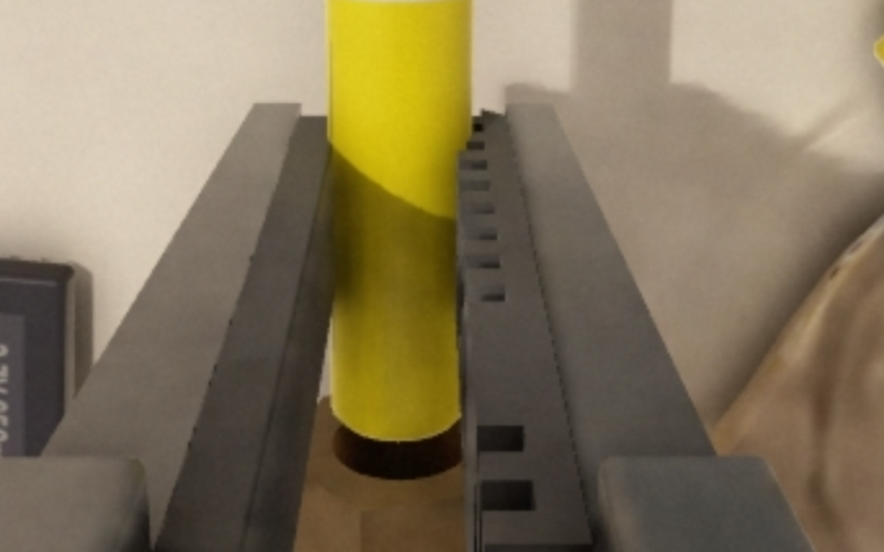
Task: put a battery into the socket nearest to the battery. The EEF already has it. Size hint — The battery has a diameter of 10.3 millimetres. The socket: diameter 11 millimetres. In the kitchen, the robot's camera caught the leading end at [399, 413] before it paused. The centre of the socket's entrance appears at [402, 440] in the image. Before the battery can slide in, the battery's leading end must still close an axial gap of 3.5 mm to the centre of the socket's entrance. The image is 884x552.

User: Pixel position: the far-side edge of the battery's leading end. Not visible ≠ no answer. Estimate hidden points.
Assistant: [399, 381]

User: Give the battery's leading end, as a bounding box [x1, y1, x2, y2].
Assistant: [331, 381, 467, 449]

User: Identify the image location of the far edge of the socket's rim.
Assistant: [401, 405]

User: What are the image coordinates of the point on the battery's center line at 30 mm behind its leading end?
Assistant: [399, 24]

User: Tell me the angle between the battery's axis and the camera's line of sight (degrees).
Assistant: 61 degrees

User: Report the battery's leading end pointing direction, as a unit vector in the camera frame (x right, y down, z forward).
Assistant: [-0.01, 0.97, 0.26]

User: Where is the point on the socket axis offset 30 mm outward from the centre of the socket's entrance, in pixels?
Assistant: [396, 68]

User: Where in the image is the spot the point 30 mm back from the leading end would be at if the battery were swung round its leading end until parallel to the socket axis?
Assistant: [393, 26]

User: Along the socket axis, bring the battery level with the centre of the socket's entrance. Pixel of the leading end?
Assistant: [400, 454]

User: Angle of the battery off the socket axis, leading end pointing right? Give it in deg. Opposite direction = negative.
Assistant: -1

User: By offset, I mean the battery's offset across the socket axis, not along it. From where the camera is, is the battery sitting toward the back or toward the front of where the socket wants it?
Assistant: front

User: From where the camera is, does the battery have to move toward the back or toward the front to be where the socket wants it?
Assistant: back

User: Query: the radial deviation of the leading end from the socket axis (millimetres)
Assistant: 2 mm
